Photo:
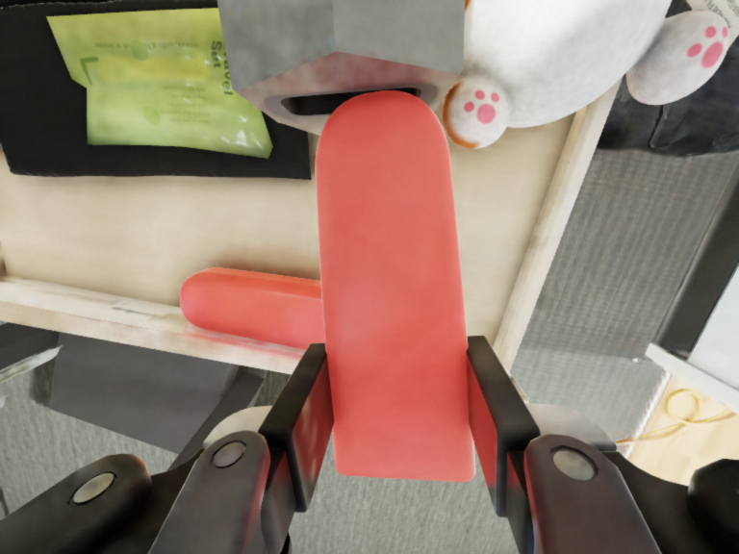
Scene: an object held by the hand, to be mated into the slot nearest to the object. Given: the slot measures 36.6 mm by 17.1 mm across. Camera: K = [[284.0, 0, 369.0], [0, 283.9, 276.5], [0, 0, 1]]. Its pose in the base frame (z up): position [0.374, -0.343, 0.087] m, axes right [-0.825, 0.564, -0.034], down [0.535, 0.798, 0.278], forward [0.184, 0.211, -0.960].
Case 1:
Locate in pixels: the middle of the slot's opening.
(351, 103)
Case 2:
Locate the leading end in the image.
(376, 100)
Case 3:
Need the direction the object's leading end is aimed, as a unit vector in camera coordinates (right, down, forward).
[-0.08, -0.98, -0.15]
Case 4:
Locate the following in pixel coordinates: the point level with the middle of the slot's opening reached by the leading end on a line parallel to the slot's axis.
(376, 98)
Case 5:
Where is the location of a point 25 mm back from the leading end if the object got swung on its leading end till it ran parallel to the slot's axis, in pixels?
(380, 198)
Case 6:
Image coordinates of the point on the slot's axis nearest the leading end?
(351, 105)
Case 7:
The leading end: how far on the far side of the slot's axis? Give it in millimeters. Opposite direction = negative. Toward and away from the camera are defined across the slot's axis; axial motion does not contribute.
-3
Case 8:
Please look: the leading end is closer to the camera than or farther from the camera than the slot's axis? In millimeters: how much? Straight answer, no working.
3 mm closer
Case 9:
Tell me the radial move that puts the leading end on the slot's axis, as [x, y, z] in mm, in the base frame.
[5.8, -3.5, -2.4]
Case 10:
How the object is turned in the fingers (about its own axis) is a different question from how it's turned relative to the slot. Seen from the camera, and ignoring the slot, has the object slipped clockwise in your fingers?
No
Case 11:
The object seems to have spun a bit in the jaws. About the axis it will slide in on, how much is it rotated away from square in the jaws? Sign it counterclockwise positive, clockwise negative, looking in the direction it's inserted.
2°
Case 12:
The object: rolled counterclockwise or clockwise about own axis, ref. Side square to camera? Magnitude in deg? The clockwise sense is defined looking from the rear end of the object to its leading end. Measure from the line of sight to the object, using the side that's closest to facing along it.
5° counterclockwise
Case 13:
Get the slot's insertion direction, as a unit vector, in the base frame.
[-0.51, -0.86, 0.00]
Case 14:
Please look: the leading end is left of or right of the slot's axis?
Right
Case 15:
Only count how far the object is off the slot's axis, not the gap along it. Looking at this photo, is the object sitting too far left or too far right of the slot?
It's sitting too far right.
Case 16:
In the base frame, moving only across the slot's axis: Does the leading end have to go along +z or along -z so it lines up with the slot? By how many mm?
2 mm -z
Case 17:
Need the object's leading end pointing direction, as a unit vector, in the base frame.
[-0.49, -0.87, -0.12]
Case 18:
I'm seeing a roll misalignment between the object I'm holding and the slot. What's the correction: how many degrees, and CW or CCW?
6° CW
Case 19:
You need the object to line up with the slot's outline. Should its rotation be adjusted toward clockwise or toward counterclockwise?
It should be adjusted toward clockwise.
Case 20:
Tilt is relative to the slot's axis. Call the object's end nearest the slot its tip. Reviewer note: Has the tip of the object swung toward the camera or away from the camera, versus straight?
The tip has swung 7° away from the camera.
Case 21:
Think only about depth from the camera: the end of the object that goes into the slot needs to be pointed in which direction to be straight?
Toward the camera
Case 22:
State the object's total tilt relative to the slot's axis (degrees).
7
